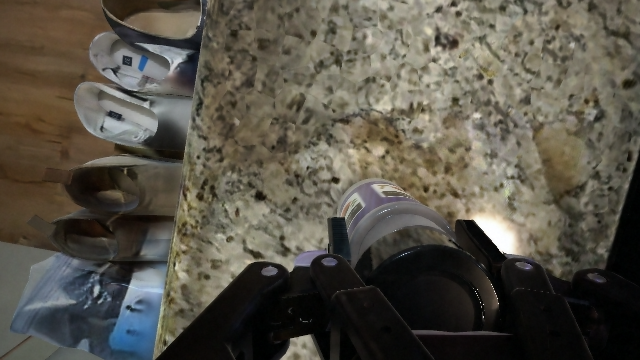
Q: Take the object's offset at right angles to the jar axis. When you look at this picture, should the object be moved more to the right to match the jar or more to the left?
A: right

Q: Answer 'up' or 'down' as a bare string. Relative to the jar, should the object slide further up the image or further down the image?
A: up

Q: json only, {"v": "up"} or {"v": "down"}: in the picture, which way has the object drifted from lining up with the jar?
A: {"v": "down"}
